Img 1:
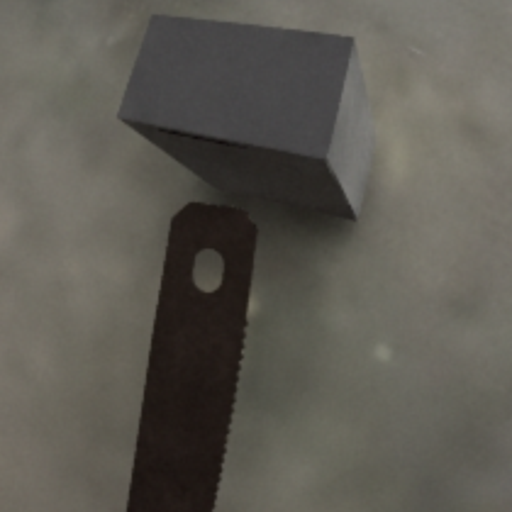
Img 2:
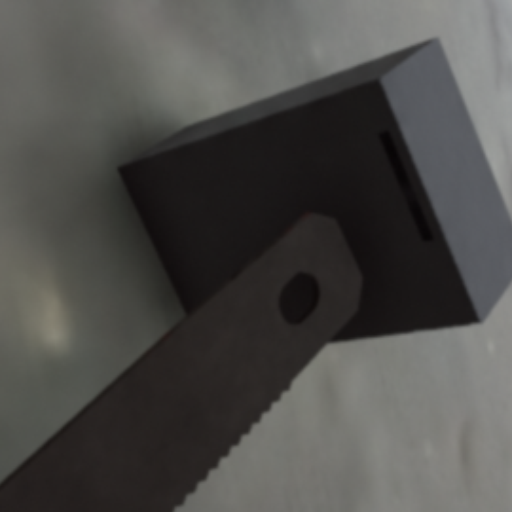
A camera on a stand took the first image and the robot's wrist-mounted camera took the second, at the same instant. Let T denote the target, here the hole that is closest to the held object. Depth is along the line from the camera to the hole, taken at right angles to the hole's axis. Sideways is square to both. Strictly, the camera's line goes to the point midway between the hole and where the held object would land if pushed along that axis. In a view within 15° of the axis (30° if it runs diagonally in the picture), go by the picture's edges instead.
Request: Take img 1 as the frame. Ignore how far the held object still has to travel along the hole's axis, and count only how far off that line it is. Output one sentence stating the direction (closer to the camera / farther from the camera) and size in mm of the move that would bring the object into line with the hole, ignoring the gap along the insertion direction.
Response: Move it 7 mm closer to the camera.
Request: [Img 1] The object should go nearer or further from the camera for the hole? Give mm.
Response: Nearer, 7 mm.
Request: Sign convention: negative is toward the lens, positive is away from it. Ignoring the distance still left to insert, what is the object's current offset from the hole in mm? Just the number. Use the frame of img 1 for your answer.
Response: 7
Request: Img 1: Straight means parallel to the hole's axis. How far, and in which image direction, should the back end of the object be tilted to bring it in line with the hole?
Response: 10° to the left
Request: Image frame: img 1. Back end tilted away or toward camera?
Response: away
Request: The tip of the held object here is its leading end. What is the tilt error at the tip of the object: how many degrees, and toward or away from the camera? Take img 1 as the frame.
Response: 8° toward the camera
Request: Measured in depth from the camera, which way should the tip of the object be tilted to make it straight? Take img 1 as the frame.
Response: Away from the camera
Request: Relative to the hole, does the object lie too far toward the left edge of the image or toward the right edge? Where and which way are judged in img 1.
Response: It lies too far toward the right edge.
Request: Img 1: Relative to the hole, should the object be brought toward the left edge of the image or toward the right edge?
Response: It should be brought toward the left edge.
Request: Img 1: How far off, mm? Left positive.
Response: -9 mm
